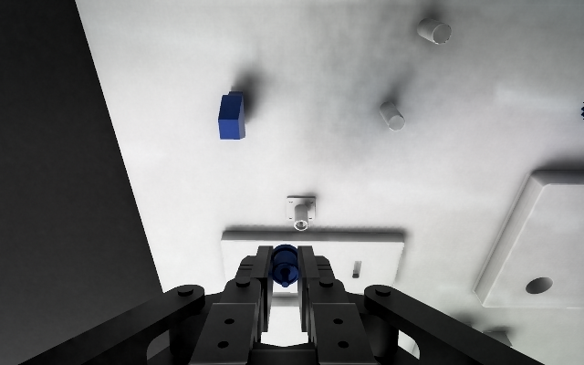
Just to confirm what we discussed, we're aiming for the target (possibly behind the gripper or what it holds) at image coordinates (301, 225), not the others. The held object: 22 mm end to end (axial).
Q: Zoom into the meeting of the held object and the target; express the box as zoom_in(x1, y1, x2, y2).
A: zoom_in(220, 180, 350, 310)
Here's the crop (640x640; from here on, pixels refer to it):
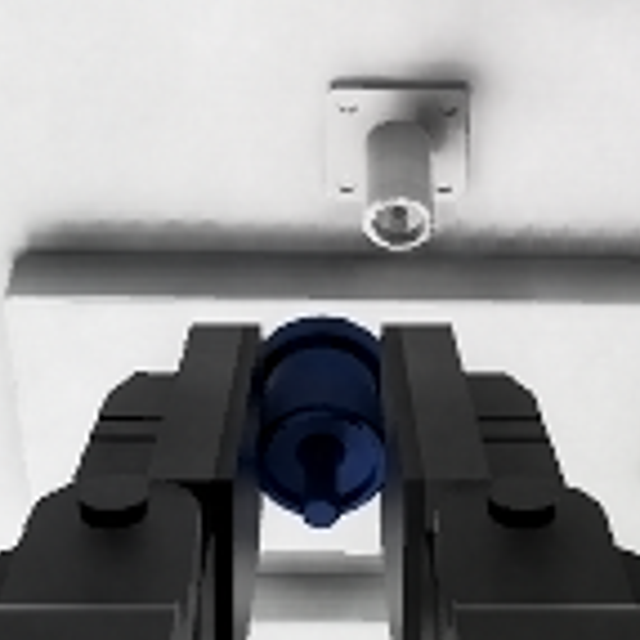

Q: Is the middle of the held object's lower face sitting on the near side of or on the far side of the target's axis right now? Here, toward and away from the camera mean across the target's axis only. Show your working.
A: Leading end at x=321, y=371, target at x=399, y=224
Gap along the axis ≈ 26.7 mm
Pushed straight on, it lands at x=325, y=203
Its miss has a component of 21.4 px to the near side
Scale that way ≈ 6.63 px/mm
Offset = 21.4 / 6.63 = 3.2 mm
=> near side

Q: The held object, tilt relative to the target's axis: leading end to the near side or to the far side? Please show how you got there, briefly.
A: If it were straight, the held object would be seen about 45° from end-on
It's seen about 35° from end-on
Its back end leans 45 - 35 = 10° to the near side, so its leading end points to the far side
=> far side

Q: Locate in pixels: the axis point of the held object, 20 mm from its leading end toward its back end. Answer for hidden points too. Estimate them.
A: x=320, y=503

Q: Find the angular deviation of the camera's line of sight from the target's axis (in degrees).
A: 40 deg

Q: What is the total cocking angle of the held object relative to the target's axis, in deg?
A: 10 deg
